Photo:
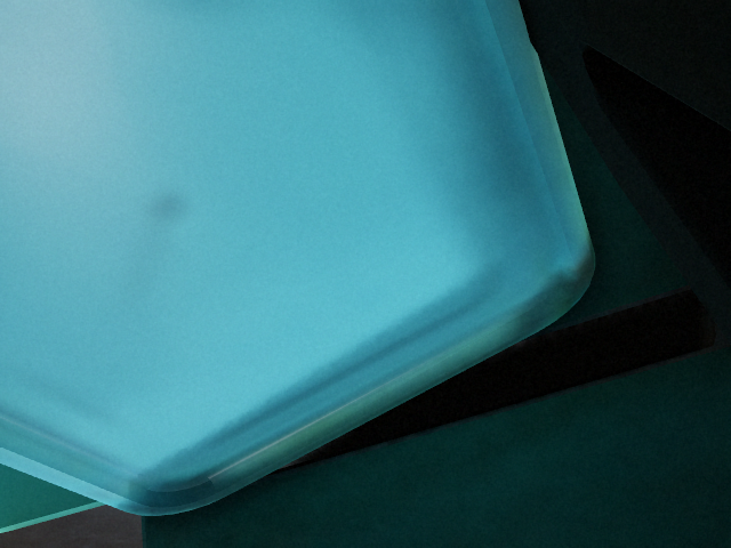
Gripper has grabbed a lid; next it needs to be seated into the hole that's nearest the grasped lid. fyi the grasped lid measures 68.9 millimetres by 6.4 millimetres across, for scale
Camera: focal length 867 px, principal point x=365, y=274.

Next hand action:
Swing the lid's back end 3 deg toward the bottom of the picture, pivoting on its leading end. Twist it 12 deg clockwise, as seen from its back end. Move the lid 9.9 mm right. Then slide it straight in.
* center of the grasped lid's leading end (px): x=373, y=399
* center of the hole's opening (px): x=447, y=393
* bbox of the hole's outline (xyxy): [212, 287, 714, 484]
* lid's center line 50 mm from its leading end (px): x=178, y=213
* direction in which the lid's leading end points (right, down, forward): [0.35, 0.45, 0.82]
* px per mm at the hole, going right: 7.2
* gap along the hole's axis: 2.1 mm
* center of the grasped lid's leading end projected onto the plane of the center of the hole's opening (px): x=378, y=403
